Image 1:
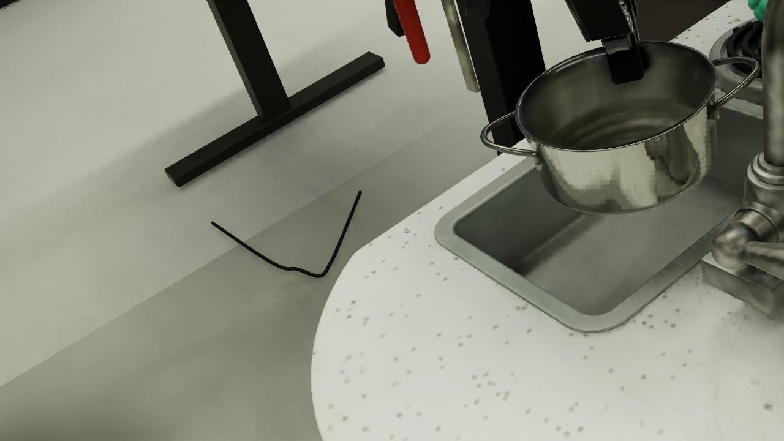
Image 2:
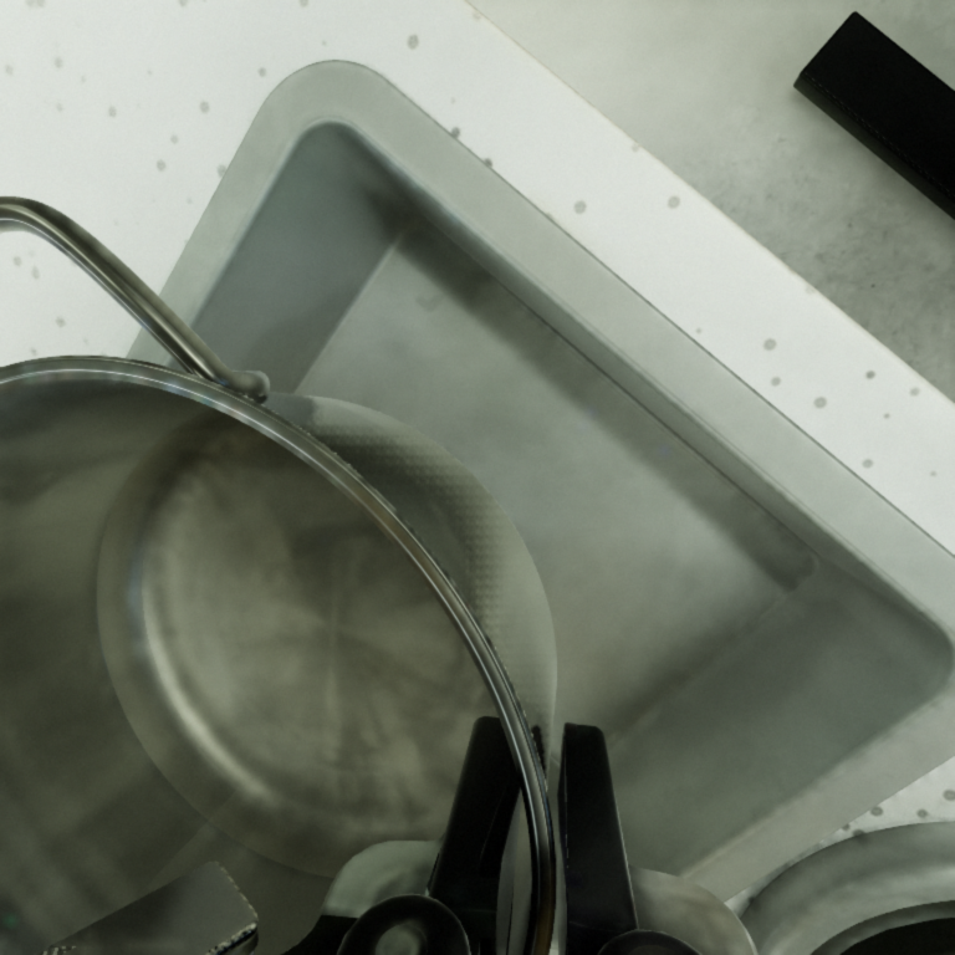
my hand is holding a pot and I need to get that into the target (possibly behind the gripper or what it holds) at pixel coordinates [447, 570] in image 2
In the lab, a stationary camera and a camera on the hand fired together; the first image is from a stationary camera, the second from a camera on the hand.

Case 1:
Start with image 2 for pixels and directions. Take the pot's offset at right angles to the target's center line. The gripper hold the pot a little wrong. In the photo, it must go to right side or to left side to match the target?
Right side

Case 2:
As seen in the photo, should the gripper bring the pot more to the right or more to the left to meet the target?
It should bring it more to the right.

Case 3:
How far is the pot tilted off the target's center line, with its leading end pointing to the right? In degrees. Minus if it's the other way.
0.4

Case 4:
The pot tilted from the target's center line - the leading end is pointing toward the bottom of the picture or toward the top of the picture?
Down

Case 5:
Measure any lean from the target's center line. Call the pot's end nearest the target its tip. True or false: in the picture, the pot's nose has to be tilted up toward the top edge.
True

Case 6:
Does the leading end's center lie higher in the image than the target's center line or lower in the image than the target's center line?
Lower
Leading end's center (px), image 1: (628, 167)
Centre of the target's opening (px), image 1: (628, 185)
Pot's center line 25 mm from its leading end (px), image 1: (622, 137)
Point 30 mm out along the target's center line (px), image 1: (622, 152)
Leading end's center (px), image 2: (333, 624)
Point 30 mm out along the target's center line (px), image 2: (411, 611)
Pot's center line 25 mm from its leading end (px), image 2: (274, 672)
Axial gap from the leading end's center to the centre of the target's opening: 0.032 m
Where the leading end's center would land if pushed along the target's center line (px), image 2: (384, 580)
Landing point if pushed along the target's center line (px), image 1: (634, 202)
